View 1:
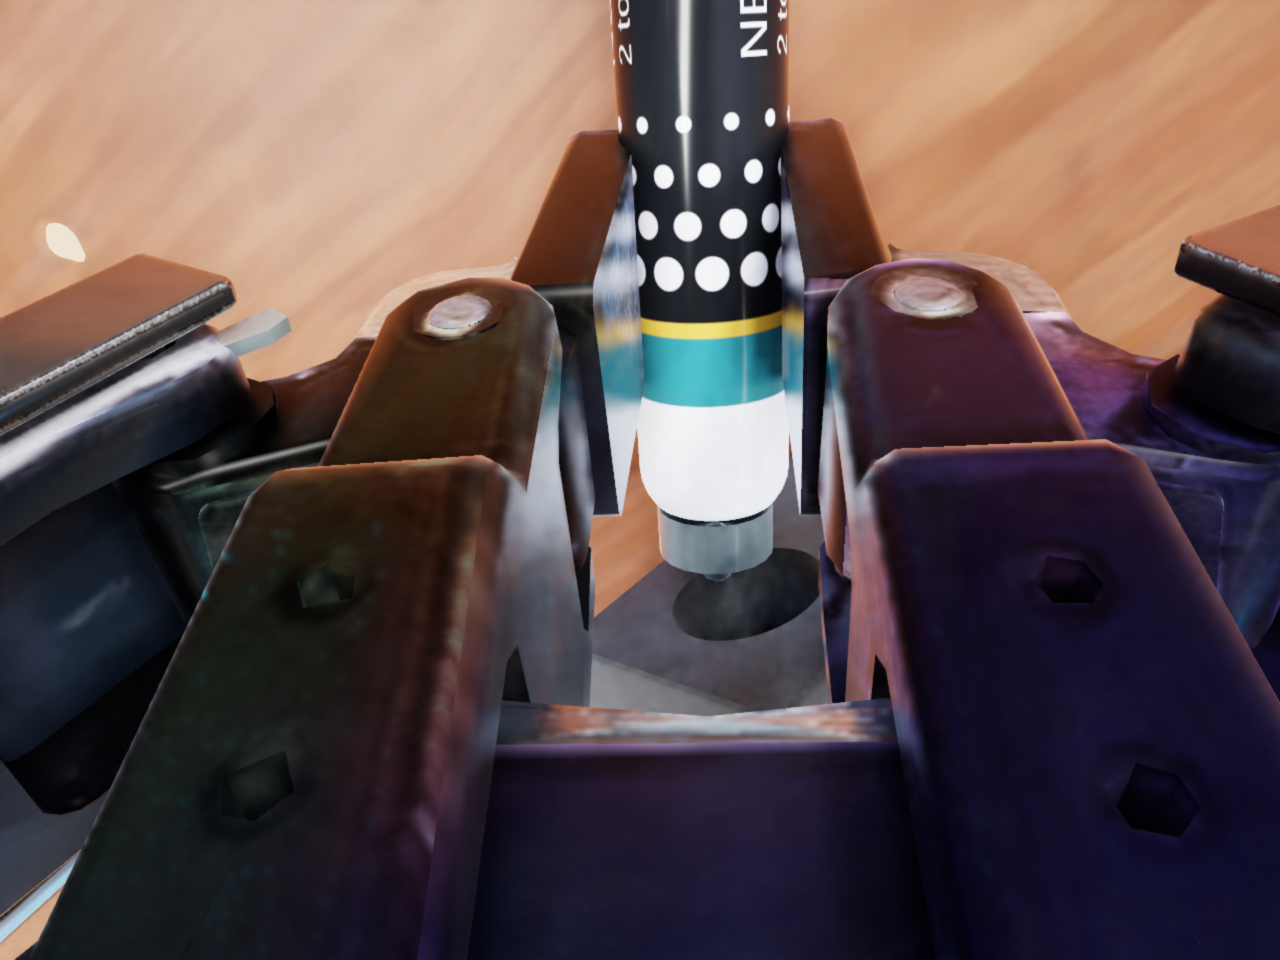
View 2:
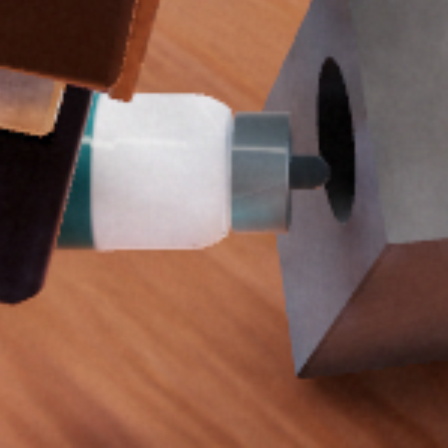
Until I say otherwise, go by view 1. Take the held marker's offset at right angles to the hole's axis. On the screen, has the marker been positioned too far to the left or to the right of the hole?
It has been positioned too far to the left.

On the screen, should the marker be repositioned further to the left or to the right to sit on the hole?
It should be repositioned further to the right.

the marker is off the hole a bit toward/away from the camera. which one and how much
away, 2.5 mm

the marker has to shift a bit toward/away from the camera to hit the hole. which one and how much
toward, 2.5 mm

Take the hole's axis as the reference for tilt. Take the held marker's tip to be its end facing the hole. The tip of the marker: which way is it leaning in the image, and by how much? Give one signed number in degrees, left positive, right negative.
15°

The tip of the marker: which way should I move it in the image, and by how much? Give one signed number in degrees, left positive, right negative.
-15°

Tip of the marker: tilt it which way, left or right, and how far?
15° to the right
